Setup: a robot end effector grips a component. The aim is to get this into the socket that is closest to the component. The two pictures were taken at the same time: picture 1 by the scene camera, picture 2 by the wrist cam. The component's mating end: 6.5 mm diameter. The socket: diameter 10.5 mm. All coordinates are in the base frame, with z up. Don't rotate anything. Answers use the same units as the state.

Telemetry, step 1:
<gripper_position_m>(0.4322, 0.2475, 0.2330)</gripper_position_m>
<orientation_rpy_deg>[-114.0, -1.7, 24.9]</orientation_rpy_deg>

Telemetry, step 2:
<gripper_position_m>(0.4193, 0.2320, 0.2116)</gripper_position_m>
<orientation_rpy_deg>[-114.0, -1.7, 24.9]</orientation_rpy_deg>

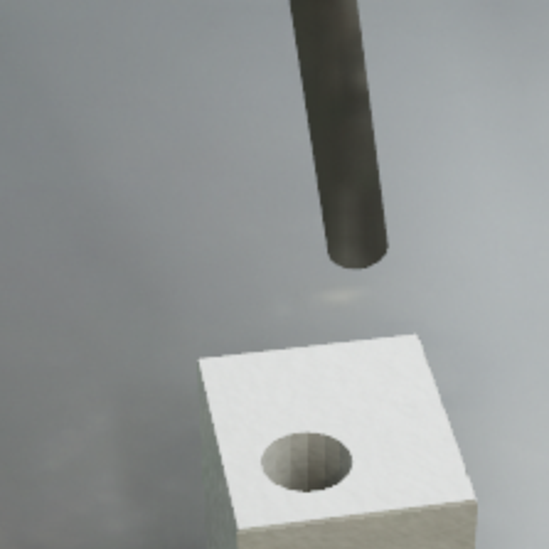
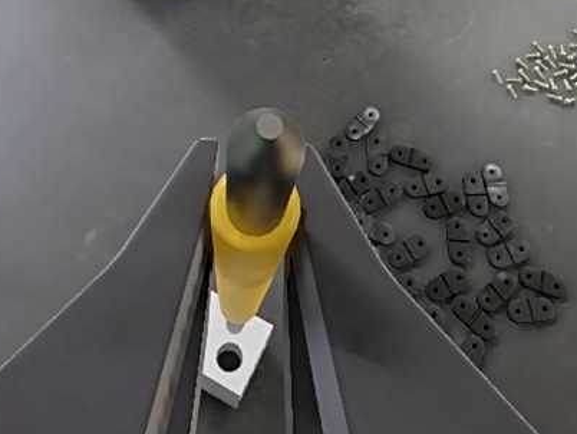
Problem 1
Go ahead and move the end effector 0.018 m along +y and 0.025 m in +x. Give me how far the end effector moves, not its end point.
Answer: (0.0250, 0.0180, 0.0000)
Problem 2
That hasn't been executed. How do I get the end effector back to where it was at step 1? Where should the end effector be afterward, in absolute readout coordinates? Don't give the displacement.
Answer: (0.4322, 0.2475, 0.2330)
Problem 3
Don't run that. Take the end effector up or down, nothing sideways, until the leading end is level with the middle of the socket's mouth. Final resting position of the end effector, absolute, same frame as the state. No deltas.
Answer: (0.4193, 0.2320, 0.1848)
